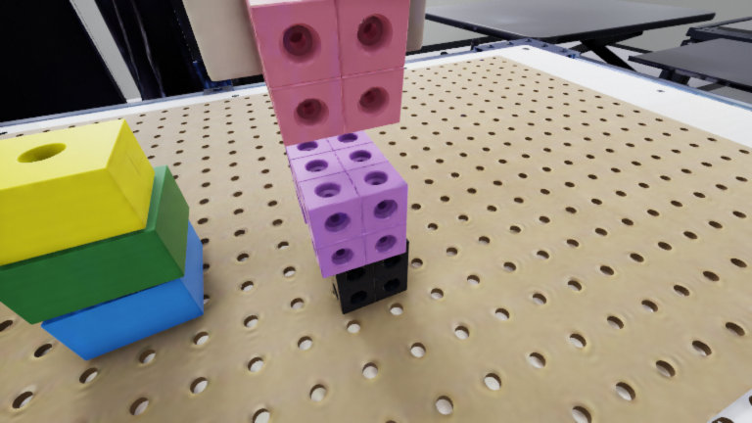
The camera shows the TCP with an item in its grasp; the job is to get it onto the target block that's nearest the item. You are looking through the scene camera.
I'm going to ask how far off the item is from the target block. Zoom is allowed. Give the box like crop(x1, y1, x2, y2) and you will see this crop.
crop(150, 0, 490, 340)
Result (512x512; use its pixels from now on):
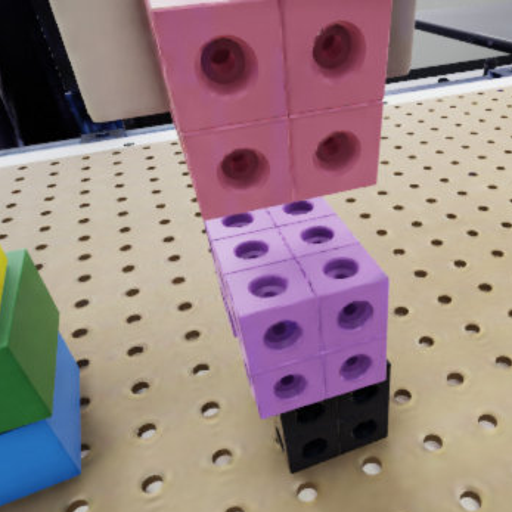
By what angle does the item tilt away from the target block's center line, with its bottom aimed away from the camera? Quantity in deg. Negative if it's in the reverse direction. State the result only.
+10.3
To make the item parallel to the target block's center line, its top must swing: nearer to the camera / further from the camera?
Further
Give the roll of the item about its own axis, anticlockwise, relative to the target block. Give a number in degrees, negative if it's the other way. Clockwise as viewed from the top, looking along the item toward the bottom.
-0.6
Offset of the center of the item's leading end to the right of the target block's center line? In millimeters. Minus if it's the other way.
-3
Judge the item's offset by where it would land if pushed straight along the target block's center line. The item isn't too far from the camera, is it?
Yes, it is.
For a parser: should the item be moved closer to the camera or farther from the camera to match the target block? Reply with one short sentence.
It should be moved closer to the camera.
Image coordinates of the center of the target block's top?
(285, 241)
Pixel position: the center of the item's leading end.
(260, 137)
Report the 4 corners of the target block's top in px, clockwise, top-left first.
(200, 212), (318, 189), (391, 278), (236, 318)
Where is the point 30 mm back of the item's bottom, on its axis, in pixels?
(244, 5)
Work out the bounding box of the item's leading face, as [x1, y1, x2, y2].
[165, 78, 377, 222]
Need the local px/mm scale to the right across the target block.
3.4
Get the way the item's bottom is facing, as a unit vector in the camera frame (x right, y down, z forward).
[-0.02, 0.65, 0.76]
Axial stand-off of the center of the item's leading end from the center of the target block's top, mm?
31 mm
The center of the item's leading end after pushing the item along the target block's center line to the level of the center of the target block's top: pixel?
(274, 239)
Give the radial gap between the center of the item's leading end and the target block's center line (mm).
4 mm
